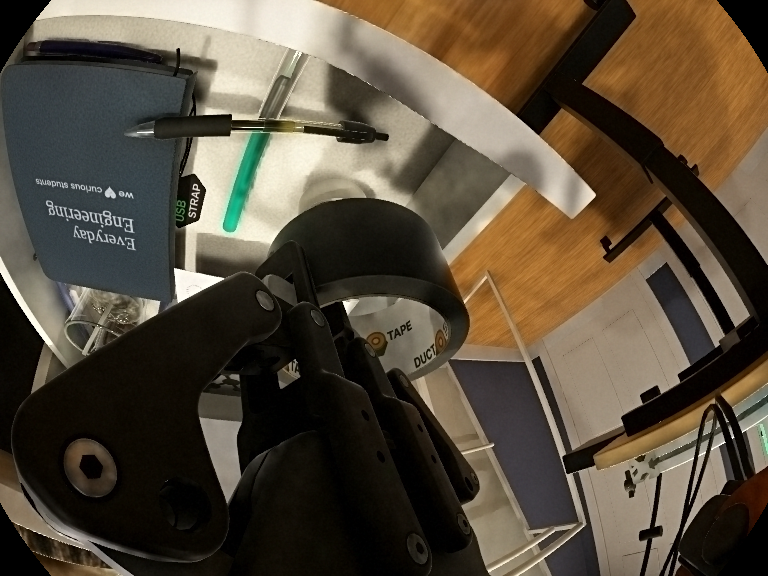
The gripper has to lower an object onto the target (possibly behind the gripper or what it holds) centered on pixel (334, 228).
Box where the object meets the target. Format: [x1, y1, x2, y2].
[220, 110, 460, 350]
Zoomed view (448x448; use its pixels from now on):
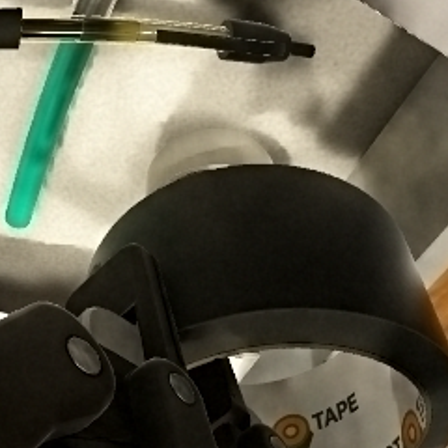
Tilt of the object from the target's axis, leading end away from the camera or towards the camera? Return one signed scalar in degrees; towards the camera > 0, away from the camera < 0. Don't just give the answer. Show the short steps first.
If it were straight, the object would be seen about 51° from end-on
It's seen about 46° from end-on
Its rear end leans 51 - 46 = 5° towards the camera, so its leading end points away from the camera
=> -5
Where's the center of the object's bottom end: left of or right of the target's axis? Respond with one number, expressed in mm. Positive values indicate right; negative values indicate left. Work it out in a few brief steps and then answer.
Leading end at (251, 304), target at (213, 221)
Gap along the axis ≈ 40.7 mm
Pushed straight on, it lands at (238, 213)
Its miss has a component of 25.7 px right
Scale that way ≈ 2.93 px/mm
Offset = 25.7 / 2.93 = 8.8 mm
=> 8.8
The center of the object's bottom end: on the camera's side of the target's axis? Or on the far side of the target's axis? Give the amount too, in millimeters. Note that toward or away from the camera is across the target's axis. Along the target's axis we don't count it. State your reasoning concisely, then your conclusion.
Leading end at (251, 304), target at (213, 221)
Gap along the axis ≈ 40.7 mm
Pushed straight on, it lands at (238, 213)
Its miss has a component of 5.9 px towards the camera
Scale that way ≈ 2.18 px/mm
Offset = 5.9 / 2.18 = 2.7 mm
=> 2.7 mm to the camera's side
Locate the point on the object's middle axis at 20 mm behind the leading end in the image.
(257, 358)
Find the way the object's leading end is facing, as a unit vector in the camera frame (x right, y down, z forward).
[-0.15, -0.75, 0.64]
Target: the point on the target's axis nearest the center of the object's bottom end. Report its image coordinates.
(222, 314)
